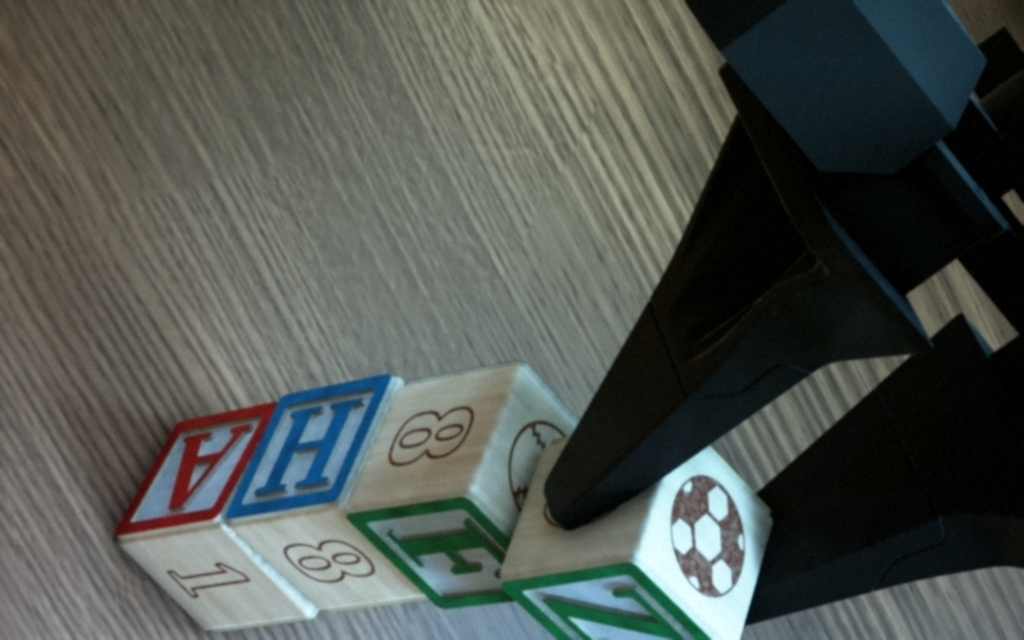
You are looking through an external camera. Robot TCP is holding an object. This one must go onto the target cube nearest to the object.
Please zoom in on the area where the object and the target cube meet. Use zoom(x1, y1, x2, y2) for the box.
zoom(340, 140, 840, 640)
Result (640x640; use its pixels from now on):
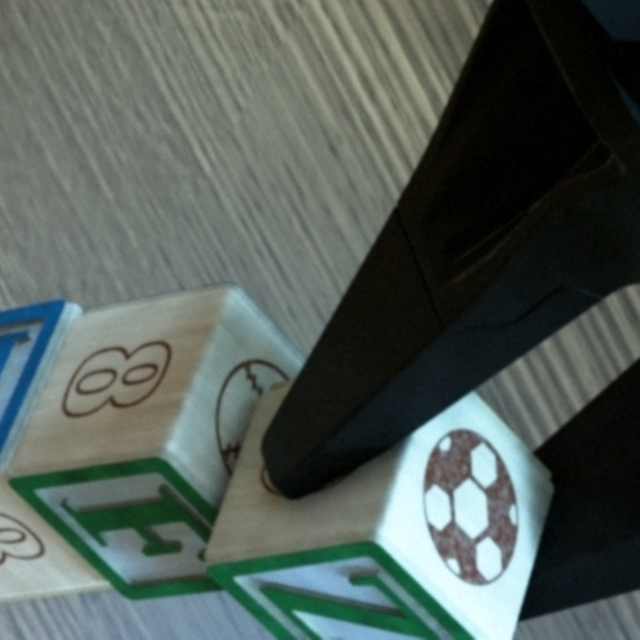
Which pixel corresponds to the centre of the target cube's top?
(263, 430)
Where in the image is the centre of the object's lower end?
(294, 536)
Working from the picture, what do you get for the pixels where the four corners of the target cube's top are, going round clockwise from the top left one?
(234, 276), (358, 408), (293, 586), (162, 454)
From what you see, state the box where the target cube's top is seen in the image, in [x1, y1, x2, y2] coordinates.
[162, 276, 358, 586]
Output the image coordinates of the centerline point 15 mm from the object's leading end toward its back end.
(382, 521)
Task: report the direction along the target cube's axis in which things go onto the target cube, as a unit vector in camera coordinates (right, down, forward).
[-0.75, 0.16, 0.64]
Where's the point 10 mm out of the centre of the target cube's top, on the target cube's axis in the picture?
(321, 421)
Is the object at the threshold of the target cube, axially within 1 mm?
Yes
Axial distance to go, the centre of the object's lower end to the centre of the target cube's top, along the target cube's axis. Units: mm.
1 mm
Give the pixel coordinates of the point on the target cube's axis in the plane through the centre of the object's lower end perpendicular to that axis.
(269, 429)
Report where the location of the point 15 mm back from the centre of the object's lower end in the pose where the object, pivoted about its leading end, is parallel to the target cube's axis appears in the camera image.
(382, 524)
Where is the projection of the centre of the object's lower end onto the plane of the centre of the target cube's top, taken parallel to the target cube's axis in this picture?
(289, 537)
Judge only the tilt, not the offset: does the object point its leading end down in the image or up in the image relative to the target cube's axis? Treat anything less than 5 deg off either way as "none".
none
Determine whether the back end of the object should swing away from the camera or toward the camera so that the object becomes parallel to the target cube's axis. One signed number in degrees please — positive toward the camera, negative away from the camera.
0
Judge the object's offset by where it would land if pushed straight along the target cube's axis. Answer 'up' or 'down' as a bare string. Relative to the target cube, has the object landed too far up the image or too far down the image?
down
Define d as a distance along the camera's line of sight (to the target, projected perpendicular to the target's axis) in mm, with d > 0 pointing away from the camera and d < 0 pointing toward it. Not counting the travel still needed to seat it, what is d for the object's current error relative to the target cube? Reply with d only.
2
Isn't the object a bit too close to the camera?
No
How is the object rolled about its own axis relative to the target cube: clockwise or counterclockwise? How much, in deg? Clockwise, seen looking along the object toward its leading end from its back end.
1 deg counterclockwise
